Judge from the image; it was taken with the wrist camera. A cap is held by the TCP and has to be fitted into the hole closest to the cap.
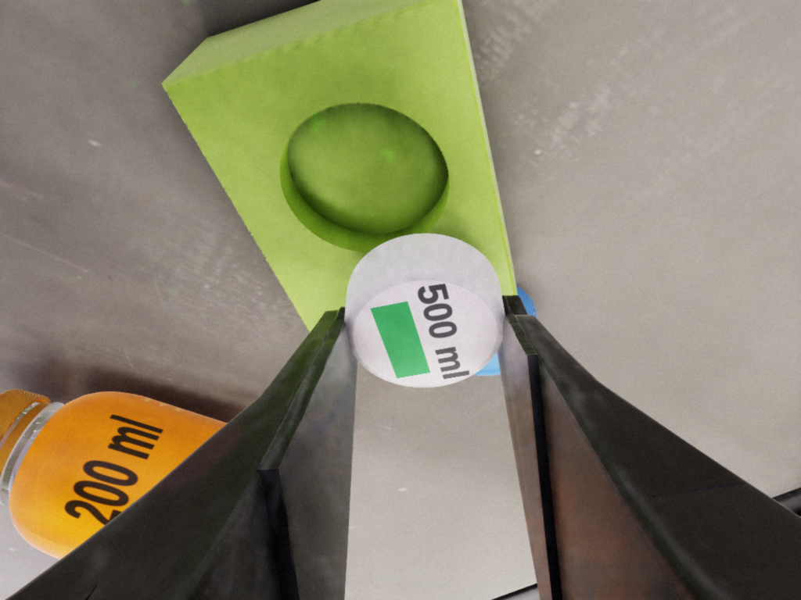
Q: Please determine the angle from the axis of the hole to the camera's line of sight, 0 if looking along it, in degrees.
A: 32.0

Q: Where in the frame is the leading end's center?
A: (423, 298)

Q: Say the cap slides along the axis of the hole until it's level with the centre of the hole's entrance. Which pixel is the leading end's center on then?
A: (424, 257)

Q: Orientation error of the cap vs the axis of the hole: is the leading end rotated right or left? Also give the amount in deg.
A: 2.6° left

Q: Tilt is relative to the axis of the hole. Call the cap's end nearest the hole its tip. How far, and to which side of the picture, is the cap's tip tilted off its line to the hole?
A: 2.6° to the left

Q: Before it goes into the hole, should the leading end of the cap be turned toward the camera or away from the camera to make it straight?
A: toward

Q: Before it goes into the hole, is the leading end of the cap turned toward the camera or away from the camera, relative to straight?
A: away

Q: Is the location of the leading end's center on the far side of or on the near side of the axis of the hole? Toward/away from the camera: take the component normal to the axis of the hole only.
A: Far side

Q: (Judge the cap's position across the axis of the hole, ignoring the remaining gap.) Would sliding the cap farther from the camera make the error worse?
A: Yes

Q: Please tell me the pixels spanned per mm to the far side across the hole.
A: 4.1

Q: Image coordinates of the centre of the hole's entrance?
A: (364, 185)
